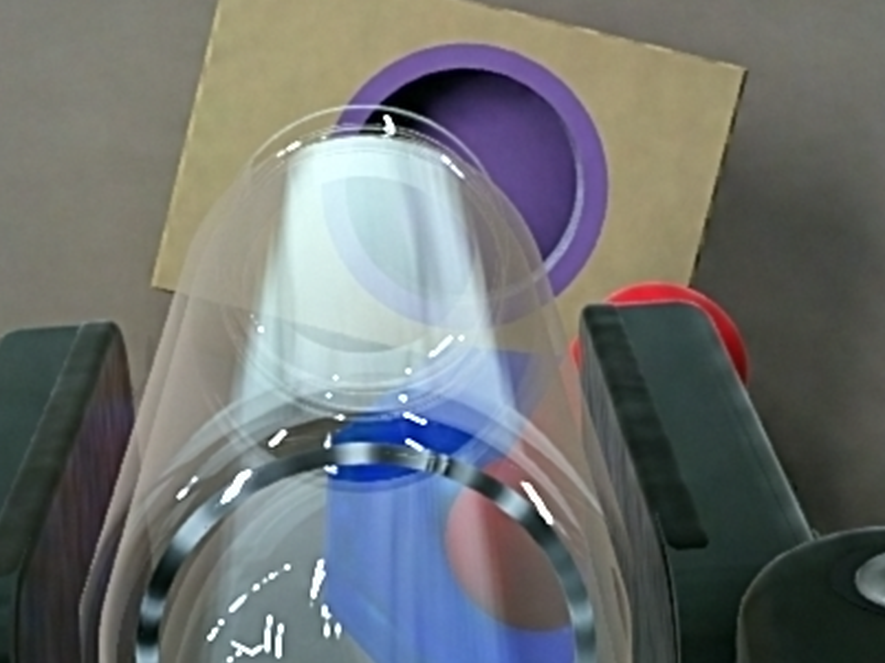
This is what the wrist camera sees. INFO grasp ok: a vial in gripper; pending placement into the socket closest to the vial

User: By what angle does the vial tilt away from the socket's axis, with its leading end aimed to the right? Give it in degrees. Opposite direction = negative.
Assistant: -3.3
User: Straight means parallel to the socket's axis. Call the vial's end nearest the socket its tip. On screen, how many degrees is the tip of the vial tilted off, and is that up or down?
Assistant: 12.1°, up
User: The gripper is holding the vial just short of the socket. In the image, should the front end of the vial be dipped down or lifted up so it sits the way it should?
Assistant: down
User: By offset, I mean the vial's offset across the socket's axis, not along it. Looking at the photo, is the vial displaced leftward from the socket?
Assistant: Yes
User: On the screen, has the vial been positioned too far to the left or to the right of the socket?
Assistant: It has been positioned too far to the left.
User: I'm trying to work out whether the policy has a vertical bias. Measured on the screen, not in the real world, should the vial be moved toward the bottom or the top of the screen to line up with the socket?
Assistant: Top
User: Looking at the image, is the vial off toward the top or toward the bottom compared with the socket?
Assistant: It's off toward the bottom of the image.
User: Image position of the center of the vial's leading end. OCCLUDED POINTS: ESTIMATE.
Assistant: (363, 243)
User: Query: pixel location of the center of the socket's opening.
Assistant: (464, 187)
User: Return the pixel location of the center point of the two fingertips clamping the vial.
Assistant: (364, 489)
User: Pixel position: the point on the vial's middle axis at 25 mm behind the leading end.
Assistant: (363, 342)
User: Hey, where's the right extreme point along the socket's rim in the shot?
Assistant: (583, 187)
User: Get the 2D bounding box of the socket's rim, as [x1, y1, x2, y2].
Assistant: [345, 67, 583, 305]
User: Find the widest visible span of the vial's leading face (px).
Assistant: 288 px
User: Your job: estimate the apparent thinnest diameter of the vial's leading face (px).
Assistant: 275 px
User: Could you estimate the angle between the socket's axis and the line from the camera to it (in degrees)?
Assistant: 2.1°
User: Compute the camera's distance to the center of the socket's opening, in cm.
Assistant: 23.0 cm
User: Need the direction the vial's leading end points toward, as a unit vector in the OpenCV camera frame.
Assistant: [-0.01, -0.27, 0.96]
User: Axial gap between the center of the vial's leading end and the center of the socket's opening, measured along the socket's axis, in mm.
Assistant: Can't tell exactly when looking along the axis: about 67 to 91 mm. A side view would help.
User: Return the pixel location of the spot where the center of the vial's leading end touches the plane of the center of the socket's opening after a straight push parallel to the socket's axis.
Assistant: (397, 203)
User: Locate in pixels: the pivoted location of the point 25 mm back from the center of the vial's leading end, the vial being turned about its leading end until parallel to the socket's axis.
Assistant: (342, 266)
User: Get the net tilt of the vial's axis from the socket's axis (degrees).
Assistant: 12.6°
